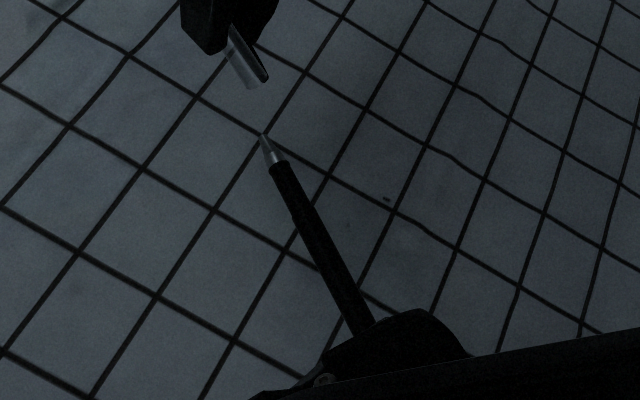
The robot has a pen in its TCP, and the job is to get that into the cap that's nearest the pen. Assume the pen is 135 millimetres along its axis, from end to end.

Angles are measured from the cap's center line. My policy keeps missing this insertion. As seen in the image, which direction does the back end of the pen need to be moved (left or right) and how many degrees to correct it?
Right, 4 degrees

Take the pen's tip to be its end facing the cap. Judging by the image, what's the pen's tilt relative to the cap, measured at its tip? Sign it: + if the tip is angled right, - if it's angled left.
4°

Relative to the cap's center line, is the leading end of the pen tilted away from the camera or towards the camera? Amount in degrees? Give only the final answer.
13 deg away

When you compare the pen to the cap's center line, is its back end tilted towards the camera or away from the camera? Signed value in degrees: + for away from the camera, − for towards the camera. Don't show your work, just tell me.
-13

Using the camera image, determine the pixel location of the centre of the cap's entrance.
(256, 81)

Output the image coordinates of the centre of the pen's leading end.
(262, 136)

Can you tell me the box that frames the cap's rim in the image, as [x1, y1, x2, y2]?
[246, 74, 266, 89]

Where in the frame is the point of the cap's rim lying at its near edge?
(254, 77)

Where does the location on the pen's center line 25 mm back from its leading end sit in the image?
(289, 187)

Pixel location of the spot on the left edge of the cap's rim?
(247, 88)

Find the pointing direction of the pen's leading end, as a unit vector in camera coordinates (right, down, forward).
[-0.44, -0.80, 0.40]

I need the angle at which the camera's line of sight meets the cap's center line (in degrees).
65

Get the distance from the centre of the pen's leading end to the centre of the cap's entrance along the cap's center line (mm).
20

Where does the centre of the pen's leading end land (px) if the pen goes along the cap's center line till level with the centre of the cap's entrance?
(235, 94)
